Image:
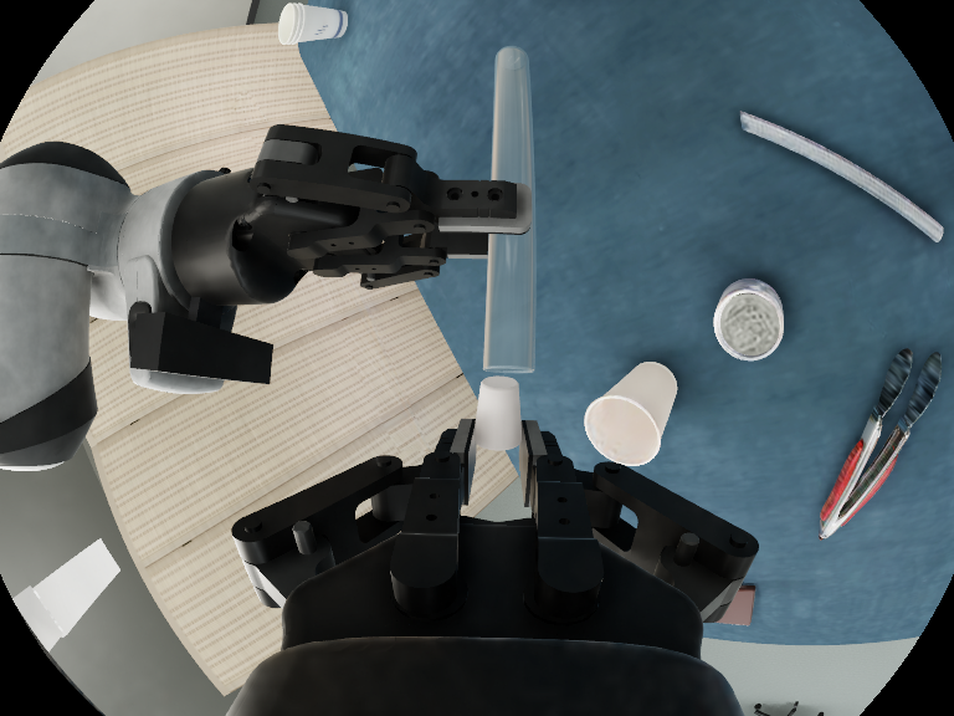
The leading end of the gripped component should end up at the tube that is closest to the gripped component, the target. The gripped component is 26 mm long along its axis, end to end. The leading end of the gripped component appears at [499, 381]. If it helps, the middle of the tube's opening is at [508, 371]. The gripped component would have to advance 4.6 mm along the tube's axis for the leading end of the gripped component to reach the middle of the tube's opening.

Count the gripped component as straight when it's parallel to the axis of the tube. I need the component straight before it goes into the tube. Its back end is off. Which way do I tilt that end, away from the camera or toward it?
Toward the camera.
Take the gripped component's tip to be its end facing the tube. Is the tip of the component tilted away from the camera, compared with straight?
No
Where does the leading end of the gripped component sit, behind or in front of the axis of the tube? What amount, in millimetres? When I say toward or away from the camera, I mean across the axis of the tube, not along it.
Hard to tell from this view: probably between 4.0 mm in front and 19.0 mm behind. I'd look again from closer, or from another side.
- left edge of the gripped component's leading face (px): [480, 381]
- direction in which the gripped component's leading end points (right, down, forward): [0.01, -0.96, -0.28]
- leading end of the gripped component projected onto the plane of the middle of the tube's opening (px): [500, 370]
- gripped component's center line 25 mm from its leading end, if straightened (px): [497, 444]
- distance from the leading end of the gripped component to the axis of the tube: 3.8 mm
